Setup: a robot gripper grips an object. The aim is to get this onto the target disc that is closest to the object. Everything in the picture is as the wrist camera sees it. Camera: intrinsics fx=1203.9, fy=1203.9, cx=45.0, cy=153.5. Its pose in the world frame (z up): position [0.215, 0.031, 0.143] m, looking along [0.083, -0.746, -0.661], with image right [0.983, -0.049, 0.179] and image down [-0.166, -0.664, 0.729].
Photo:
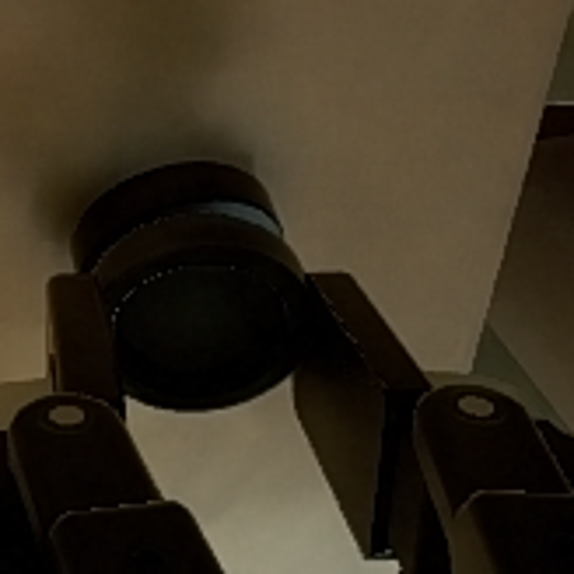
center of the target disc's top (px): (182, 268)
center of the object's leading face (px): (194, 298)
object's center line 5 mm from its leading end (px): (198, 322)
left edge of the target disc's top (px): (80, 300)
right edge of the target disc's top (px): (286, 236)
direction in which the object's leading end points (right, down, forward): [-0.01, -0.58, 0.82]
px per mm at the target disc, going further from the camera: 3.8
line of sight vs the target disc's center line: 56°
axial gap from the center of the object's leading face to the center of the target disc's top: 7.7 mm
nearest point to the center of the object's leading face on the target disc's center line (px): (196, 310)
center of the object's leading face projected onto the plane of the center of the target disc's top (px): (181, 255)
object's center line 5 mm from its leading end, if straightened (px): (204, 327)

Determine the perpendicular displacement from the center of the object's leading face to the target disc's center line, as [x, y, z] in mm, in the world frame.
[0.4, -3.2, 0.0]

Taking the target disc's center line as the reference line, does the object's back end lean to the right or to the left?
left

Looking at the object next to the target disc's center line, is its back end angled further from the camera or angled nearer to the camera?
nearer

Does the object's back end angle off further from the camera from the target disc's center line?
no

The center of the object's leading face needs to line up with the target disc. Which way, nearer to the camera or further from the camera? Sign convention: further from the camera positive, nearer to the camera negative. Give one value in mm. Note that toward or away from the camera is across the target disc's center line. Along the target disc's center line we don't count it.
3.2

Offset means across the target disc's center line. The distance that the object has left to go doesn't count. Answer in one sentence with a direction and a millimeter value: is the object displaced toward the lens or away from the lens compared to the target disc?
It is displaced 3.2 mm toward the lens.

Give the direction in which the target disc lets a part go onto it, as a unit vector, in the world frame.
[0.00, 0.00, -1.00]

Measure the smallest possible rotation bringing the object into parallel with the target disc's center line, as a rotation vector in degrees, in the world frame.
[13, 9, 0]
